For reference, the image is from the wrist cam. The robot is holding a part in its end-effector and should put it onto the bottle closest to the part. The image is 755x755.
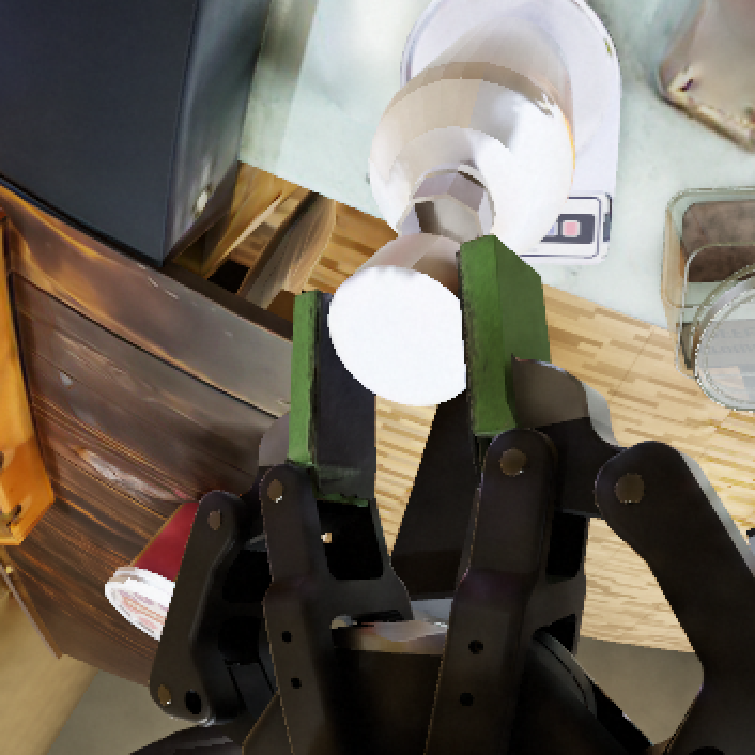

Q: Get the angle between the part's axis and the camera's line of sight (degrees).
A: 33.5 deg

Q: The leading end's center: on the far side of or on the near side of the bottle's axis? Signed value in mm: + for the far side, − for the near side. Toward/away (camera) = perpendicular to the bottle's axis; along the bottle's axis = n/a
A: -7

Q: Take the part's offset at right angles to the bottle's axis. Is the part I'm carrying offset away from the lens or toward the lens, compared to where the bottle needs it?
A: It's offset toward the lens.

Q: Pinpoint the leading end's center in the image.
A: (430, 300)

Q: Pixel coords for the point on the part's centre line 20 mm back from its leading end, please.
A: (397, 343)

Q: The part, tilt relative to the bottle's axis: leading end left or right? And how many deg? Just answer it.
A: right, 9.2 deg

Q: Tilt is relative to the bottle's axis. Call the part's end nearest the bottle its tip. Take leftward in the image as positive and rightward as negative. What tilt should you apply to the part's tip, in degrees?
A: 9.2°

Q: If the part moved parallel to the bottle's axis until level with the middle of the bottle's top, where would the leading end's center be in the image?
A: (459, 221)

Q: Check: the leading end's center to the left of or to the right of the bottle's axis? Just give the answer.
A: right

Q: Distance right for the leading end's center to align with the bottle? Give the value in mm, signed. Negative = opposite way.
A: -4

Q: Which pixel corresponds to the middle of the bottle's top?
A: (440, 235)
